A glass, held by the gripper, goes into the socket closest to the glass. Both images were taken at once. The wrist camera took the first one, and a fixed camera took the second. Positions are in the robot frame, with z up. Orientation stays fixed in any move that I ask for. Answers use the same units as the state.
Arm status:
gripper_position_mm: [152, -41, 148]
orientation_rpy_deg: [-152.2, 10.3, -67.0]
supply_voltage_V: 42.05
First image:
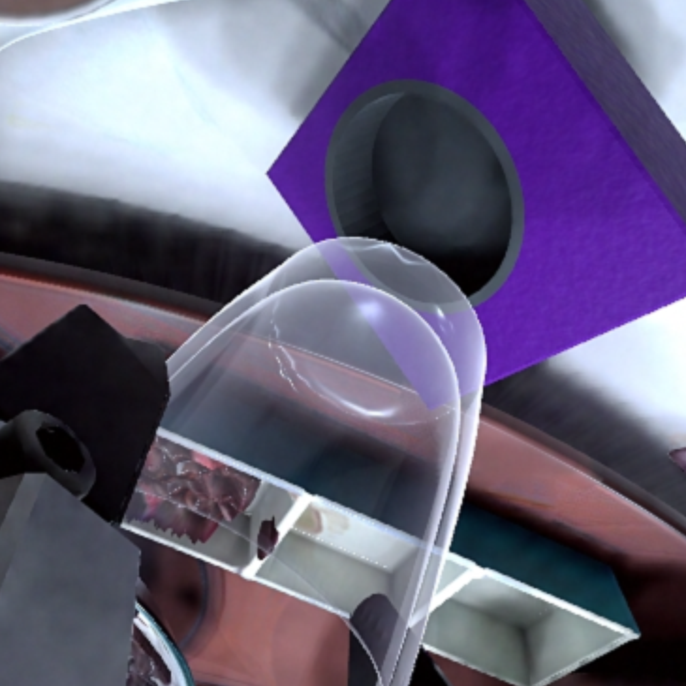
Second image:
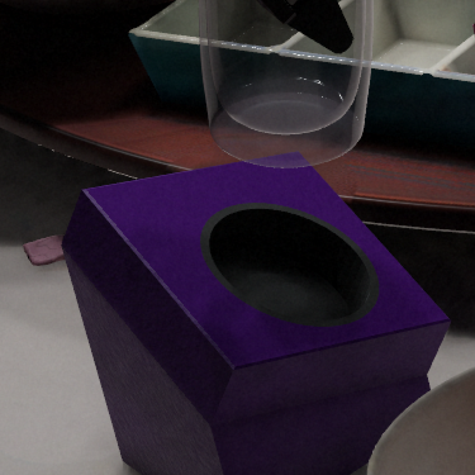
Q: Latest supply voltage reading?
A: 42.05 V
